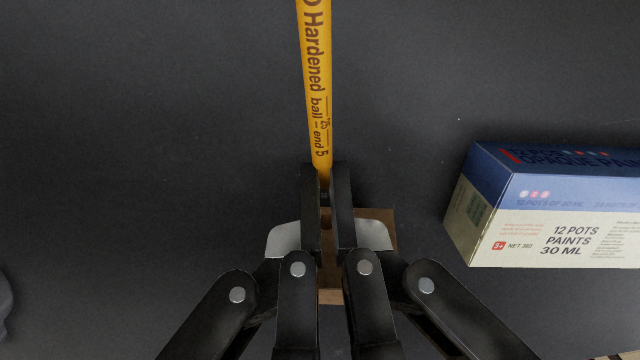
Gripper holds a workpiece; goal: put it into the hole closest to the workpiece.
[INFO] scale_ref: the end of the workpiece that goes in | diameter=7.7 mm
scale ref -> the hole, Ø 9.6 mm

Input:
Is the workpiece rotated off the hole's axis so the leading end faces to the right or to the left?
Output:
right
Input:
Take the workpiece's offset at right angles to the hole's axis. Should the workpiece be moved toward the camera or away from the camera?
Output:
away from the camera
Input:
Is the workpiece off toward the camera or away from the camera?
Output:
toward the camera
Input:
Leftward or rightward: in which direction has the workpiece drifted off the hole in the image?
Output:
Leftward
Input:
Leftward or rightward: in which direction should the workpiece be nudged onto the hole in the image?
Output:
Rightward
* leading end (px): [324, 194]
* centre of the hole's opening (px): [326, 221]
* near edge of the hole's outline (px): [325, 230]
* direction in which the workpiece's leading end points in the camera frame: [0.04, 0.54, 0.84]
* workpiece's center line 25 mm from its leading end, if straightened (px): [325, 162]
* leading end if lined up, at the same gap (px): [328, 191]
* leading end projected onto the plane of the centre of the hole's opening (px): [322, 224]
